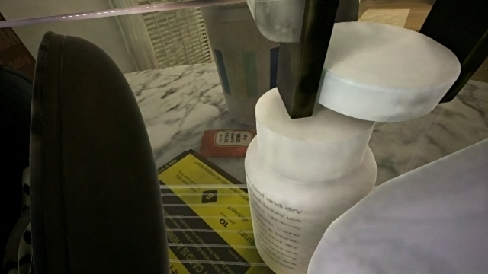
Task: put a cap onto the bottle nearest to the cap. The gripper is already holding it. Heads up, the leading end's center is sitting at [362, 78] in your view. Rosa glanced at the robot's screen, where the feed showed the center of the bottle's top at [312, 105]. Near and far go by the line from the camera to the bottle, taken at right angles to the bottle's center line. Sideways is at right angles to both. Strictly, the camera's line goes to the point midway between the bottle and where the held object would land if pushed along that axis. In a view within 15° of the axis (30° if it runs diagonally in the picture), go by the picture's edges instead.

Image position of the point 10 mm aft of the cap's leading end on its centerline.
[373, 52]
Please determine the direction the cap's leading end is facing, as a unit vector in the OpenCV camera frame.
[0.02, 0.69, 0.73]
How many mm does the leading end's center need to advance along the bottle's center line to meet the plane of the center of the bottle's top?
5.1 mm
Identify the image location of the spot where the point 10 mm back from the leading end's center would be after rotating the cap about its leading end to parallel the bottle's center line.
[369, 50]
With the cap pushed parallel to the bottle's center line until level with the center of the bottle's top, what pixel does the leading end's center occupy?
[359, 91]
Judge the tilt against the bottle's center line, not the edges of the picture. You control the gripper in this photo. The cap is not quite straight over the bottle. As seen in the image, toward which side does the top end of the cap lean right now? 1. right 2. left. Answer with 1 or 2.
1
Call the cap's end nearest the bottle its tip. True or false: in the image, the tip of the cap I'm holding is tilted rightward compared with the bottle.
False
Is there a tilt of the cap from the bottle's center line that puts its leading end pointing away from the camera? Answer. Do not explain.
Yes
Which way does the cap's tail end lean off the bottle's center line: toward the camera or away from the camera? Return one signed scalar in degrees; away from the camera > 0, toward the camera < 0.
-6.4
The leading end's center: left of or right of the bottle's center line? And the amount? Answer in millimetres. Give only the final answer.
Right, 15.0 mm
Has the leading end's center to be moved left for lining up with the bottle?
Yes
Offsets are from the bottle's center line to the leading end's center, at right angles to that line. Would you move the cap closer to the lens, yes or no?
Yes
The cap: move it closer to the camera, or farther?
Closer
